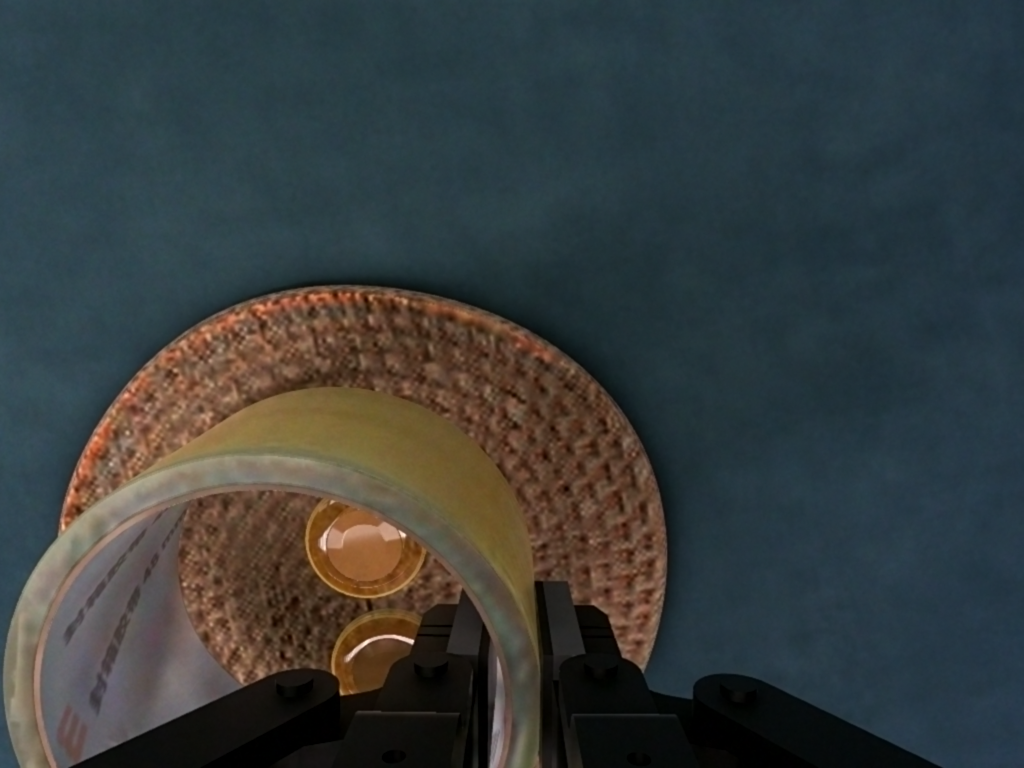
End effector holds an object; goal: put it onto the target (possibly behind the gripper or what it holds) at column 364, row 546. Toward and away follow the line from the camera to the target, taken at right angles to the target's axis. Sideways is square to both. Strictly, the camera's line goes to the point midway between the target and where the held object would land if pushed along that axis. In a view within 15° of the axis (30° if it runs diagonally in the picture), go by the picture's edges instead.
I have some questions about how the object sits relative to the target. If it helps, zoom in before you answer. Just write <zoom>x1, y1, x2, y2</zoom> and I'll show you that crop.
<zoom>20, 188, 600, 768</zoom>
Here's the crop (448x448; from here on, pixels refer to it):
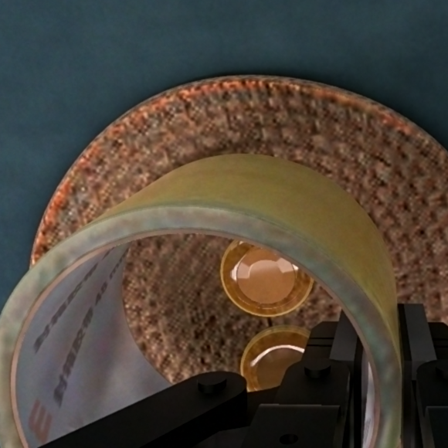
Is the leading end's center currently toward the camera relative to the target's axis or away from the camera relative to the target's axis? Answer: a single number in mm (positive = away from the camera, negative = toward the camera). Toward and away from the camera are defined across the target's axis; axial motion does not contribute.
4.0
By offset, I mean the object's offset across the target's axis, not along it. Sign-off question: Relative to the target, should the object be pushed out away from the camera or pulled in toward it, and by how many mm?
In toward the camera, 4.0 mm
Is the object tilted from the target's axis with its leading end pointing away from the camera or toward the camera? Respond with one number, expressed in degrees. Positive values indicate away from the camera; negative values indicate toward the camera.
-1
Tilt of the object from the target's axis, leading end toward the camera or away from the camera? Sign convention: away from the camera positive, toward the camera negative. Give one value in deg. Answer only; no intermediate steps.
-1
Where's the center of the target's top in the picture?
(265, 276)
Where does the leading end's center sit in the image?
(249, 297)
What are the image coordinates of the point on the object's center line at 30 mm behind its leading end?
(223, 349)
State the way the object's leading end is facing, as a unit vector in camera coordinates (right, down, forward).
[0.00, -0.19, 0.98]
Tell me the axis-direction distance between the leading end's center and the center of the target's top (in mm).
9.1 mm
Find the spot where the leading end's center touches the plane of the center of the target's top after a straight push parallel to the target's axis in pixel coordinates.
(255, 285)
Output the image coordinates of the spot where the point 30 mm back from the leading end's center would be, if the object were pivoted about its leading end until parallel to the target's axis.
(226, 347)
